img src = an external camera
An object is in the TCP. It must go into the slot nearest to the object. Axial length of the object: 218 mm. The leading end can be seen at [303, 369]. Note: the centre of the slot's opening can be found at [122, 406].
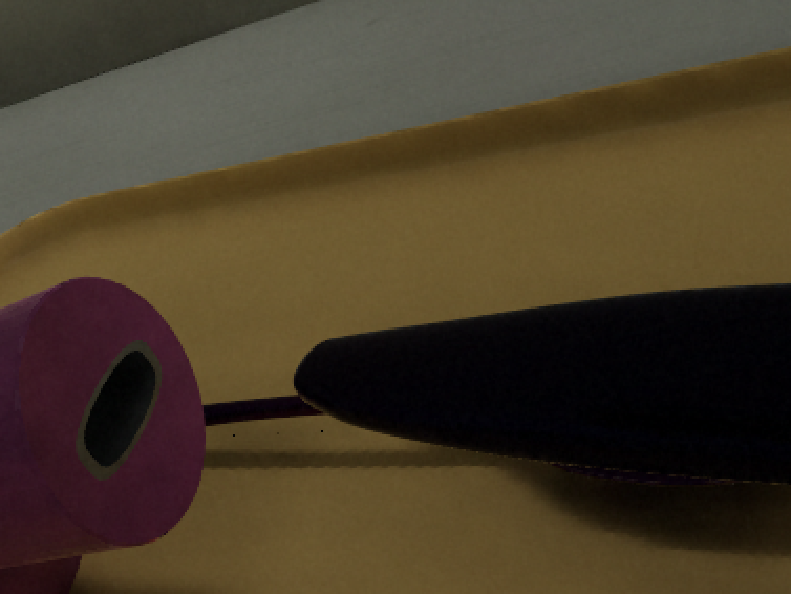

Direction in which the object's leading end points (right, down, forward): [-0.62, 0.03, 0.79]
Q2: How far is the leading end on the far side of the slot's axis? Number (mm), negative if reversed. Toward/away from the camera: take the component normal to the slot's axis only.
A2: -5.0
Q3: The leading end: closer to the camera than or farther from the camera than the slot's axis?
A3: Closer
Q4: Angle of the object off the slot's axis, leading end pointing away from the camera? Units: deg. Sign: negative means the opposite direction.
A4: 16.2
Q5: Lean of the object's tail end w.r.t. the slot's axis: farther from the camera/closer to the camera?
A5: Closer
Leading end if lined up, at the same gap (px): [319, 349]
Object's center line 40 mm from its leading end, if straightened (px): [702, 258]
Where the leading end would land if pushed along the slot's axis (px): [101, 425]
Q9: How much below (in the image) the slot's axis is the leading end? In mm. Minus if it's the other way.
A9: 1.7
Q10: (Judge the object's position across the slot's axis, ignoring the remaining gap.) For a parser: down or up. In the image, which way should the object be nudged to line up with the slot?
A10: up
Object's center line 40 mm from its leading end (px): [684, 376]
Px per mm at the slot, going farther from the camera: 4.9
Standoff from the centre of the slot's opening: 31.1 mm
